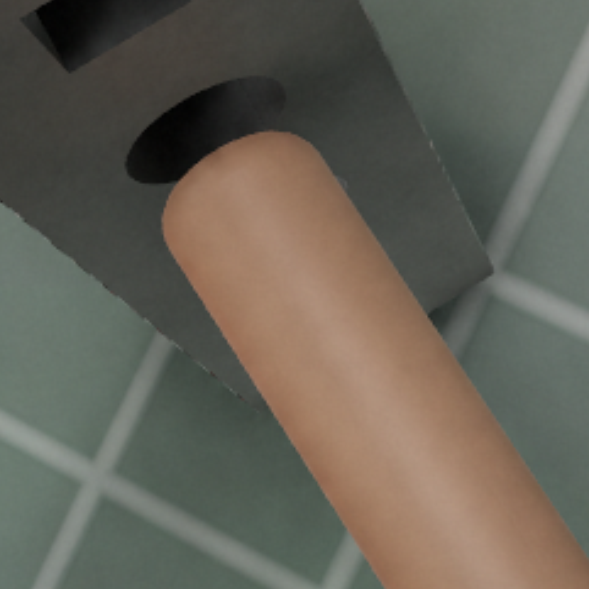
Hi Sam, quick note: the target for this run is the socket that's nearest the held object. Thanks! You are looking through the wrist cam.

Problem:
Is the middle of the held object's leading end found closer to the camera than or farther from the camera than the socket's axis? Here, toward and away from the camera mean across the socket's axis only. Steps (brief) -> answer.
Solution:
Leading end at x=223, y=169, socket at x=206, y=131
Gap along the axis ≈ 5.9 mm
Pushed straight in, it lands at x=194, y=116
Its miss has a component of 18.9 px closer to the camera
Scale that way ≈ 4.63 px/mm
Offset = 18.9 / 4.63 = 4.1 mm
=> Closer

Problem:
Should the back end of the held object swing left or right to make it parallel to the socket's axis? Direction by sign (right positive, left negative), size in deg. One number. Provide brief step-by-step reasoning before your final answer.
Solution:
Leading end at x=223, y=169
30 mm back along its center line: x=402, y=444
If it were straight, that would be at x=384, y=453
The difference has a component of 20.0 px right
At about 11.79 px/mm, that's 20.0 / 11.79 = 1.7 mm
Its back end leans asin(1.7 / 30) = 3° that way, so its leading end points left
=> -3

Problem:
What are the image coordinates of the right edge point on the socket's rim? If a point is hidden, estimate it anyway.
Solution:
x=284, y=88

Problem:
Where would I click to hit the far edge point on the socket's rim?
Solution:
x=224, y=162

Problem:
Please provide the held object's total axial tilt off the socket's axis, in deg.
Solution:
3
